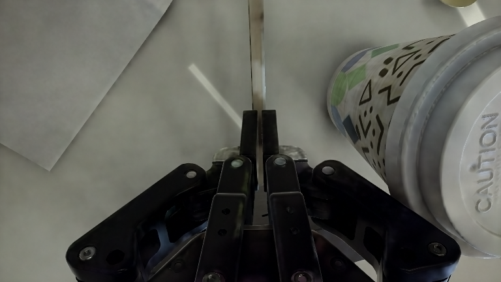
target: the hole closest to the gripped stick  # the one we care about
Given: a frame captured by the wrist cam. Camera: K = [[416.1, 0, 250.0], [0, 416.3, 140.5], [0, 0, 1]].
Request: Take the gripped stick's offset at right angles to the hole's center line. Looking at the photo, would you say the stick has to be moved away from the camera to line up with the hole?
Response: No
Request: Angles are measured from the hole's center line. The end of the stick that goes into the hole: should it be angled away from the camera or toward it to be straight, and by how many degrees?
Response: Toward the camera, 6°
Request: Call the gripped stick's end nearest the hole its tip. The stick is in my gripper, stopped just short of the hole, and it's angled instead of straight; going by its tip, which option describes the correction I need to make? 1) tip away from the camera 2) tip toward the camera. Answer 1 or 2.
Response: 2
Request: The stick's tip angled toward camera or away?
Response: away
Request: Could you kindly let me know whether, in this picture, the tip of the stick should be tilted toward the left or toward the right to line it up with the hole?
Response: The tip should be tilted toward the right.
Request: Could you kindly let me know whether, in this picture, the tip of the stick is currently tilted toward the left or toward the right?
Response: The tip is tilted toward the left.
